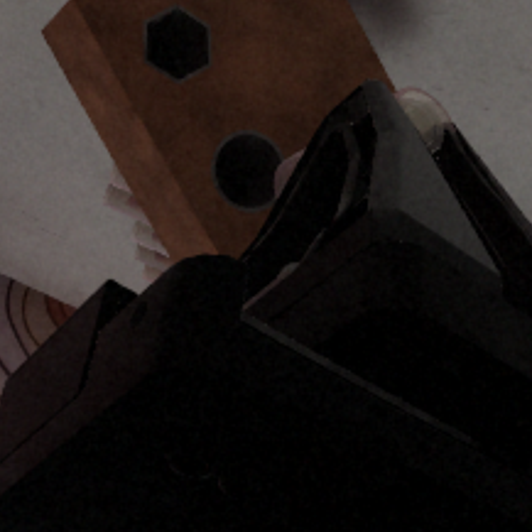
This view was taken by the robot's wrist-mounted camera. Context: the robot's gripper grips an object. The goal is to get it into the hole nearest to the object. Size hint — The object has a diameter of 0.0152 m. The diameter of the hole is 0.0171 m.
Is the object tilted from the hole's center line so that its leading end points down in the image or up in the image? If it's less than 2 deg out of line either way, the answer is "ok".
down

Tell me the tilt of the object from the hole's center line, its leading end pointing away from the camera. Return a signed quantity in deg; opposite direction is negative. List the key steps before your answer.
Leading end at [304, 192]
30 mm back along its center line: [401, 138]
If it were straight, that would be at [382, 172]
The difference has a component of 30.2 px farther from the camera
At about 4.63 px/mm, that's 30.2 / 4.63 = 6.5 mm
Its back end leans asin(6.5 / 30) = 13° that way, so its leading end points closer to the camera
Final answer: -13

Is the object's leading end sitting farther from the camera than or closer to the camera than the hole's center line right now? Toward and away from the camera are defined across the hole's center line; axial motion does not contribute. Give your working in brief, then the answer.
Leading end at [304, 192], hole at [249, 170]
Gap along the axis ≈ 31.0 mm
Pushed straight in, it lands at [241, 208]
Its miss has a component of 18.3 px closer to the camera
Scale that way ≈ 3.93 px/mm
Offset = 18.3 / 3.93 = 4.7 mm
Final answer: closer
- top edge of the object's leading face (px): [290, 157]
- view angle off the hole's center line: 26 deg
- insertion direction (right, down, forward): [-0.54, 0.10, 0.84]
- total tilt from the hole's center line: 16 deg
